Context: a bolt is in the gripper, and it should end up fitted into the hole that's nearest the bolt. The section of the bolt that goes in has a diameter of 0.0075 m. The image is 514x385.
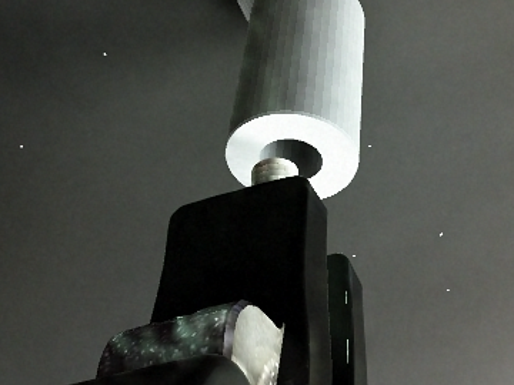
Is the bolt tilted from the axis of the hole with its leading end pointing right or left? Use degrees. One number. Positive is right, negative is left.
-6
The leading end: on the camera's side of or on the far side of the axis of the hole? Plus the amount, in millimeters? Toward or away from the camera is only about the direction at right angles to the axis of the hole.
camera's side, 2.0 mm
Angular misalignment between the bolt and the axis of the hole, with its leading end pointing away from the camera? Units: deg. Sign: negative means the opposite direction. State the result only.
2
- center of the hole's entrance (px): (291, 160)
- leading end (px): (274, 174)
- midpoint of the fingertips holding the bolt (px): (268, 239)
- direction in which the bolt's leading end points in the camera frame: [0.00, -0.72, 0.70]
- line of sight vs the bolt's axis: 48 degrees
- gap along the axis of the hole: 5.0 mm
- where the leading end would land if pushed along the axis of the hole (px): (277, 150)
